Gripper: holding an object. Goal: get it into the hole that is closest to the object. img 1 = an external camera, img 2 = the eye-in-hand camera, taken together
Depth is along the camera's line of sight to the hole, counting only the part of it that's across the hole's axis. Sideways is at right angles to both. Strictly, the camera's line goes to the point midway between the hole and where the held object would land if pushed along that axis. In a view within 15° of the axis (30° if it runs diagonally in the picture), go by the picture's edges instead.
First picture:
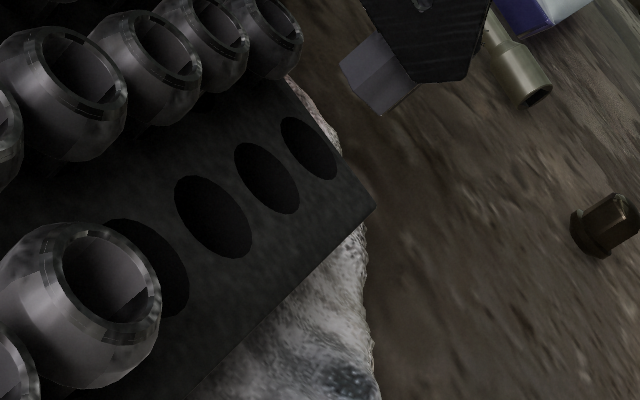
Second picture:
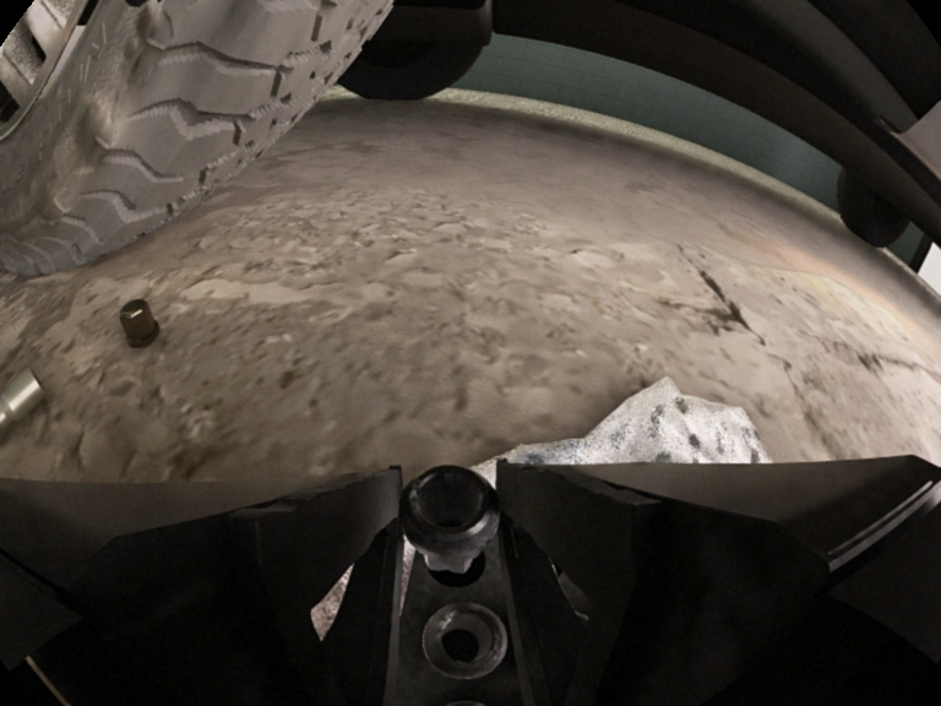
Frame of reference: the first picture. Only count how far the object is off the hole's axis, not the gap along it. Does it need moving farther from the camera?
No.

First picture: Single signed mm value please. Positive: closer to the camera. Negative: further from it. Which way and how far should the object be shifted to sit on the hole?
3.1

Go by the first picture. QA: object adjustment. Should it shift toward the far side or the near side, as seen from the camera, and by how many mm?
Near side, 3.1 mm

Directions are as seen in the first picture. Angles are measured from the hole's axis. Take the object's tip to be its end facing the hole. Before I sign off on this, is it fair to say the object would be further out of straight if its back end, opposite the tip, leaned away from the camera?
Yes

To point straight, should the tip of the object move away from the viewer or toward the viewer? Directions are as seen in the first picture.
away

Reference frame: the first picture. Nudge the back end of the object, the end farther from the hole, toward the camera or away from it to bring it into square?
Toward the camera

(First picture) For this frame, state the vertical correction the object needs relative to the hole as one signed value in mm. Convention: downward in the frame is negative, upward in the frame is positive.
-2.3 mm

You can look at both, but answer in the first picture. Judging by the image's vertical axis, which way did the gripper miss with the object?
Up
